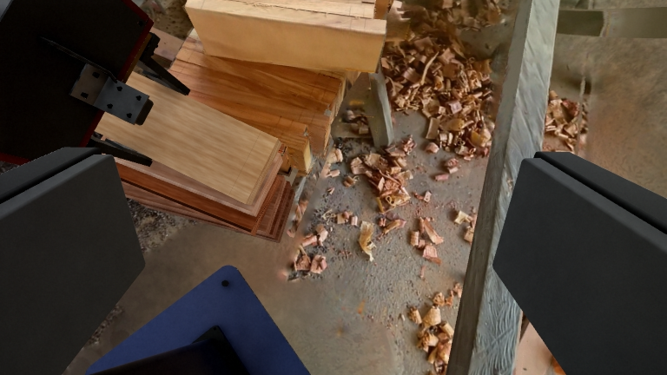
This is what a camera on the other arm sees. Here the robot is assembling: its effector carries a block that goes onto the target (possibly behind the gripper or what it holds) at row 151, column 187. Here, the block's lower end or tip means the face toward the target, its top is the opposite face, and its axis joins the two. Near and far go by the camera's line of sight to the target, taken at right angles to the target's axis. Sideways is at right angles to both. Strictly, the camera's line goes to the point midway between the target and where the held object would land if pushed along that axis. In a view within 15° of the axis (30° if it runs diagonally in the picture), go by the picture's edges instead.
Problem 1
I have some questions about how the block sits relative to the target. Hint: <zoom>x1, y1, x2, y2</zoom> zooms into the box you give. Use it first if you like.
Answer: <zoom>20, 0, 350, 330</zoom>
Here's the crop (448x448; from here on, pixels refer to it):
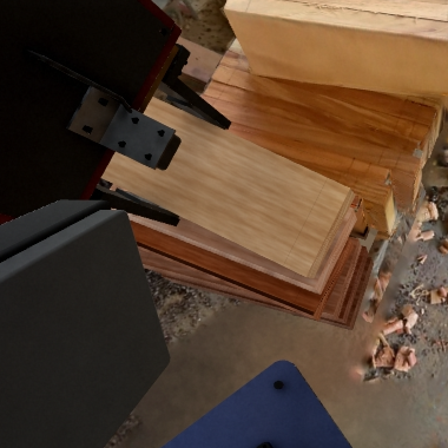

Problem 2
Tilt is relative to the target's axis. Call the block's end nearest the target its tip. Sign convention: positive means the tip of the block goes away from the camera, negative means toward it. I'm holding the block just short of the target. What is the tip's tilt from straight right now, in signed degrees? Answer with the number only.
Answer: 8.0

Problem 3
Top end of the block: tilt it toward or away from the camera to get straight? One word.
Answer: away

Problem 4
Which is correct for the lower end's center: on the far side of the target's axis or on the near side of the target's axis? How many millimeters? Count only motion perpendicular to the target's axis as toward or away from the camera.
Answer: Far side, 5.1 mm

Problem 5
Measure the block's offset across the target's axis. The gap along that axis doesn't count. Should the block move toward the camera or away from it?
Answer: toward

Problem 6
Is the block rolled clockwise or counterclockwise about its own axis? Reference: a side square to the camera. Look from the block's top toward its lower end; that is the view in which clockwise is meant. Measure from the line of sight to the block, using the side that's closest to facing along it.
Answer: Counterclockwise

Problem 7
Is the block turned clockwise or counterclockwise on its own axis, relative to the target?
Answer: Clockwise

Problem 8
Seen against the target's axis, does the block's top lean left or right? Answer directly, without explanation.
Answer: Left

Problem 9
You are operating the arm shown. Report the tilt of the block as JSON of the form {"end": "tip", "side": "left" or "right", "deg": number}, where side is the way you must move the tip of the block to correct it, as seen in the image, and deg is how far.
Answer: {"end": "tip", "side": "left", "deg": 11.1}
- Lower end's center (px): (226, 185)
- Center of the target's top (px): (226, 205)
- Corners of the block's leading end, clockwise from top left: (144, 96), (355, 195), (314, 278), (100, 175)
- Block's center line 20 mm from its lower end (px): (214, 178)
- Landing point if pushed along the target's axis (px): (234, 193)
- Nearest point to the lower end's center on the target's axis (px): (219, 197)
